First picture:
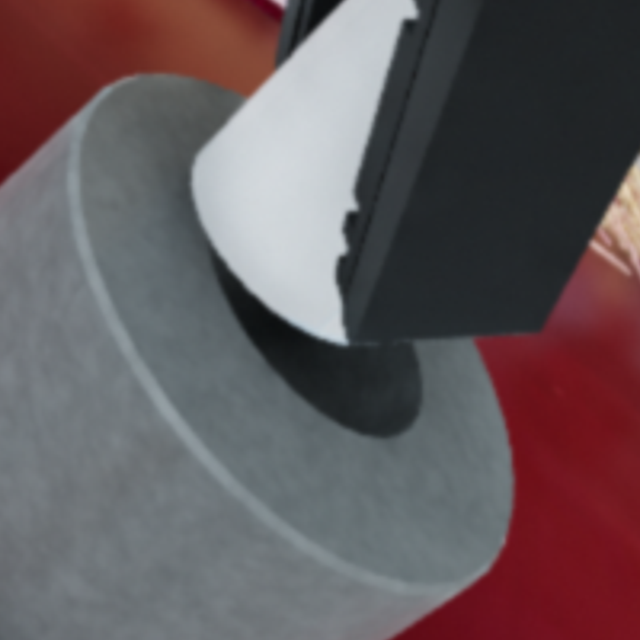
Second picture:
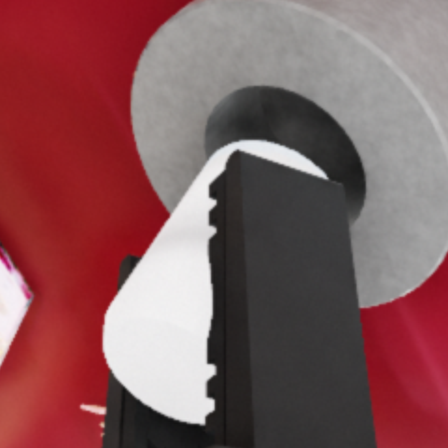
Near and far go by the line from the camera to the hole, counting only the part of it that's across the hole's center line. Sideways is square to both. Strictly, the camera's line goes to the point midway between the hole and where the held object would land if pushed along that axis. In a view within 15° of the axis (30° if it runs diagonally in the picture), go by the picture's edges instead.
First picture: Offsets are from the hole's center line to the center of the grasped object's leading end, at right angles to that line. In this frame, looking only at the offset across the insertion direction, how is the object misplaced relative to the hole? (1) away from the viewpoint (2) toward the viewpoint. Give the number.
1
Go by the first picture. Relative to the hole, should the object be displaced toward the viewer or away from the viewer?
Toward the viewer
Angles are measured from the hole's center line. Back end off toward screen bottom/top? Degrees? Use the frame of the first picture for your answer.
Toward screen top, 4°
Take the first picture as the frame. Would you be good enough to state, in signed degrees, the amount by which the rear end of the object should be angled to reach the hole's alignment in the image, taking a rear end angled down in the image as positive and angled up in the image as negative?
+4°
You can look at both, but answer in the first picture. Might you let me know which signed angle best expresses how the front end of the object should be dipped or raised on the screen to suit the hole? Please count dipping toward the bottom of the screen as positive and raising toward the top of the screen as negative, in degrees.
-4°
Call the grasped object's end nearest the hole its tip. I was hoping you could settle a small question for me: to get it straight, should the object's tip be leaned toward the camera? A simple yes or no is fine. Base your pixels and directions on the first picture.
Yes
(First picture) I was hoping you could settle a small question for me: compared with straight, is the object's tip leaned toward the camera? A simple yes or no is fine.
No
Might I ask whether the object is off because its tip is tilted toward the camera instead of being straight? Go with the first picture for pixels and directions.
No
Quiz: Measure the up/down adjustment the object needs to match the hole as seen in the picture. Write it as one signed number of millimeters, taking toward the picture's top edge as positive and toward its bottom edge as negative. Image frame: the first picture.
-6 mm
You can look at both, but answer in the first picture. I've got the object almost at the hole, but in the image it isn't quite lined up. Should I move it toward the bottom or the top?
bottom
